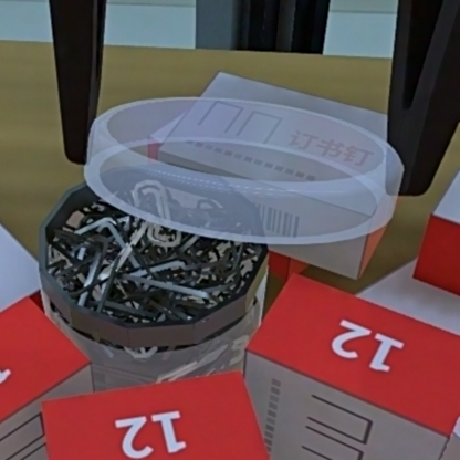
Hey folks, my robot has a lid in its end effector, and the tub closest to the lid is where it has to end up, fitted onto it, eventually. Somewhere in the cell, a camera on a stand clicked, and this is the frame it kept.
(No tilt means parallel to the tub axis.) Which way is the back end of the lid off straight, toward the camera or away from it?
Away from the camera, by 23°.

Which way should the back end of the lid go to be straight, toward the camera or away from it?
Toward the camera, by 23°.

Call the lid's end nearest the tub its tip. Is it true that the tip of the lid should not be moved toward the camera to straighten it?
Yes

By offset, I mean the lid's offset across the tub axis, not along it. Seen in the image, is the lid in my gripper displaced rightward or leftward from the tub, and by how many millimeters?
Rightward, 16.4 mm

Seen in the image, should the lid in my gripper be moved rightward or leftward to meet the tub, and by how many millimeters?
Leftward, 16.4 mm

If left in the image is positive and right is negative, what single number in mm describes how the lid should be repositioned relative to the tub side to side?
+16.4 mm

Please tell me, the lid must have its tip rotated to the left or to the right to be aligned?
To the right.

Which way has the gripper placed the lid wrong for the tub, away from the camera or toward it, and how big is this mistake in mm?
Toward the camera, 8.8 mm.

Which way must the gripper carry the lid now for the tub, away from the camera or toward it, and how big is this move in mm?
Away from the camera, 8.8 mm.
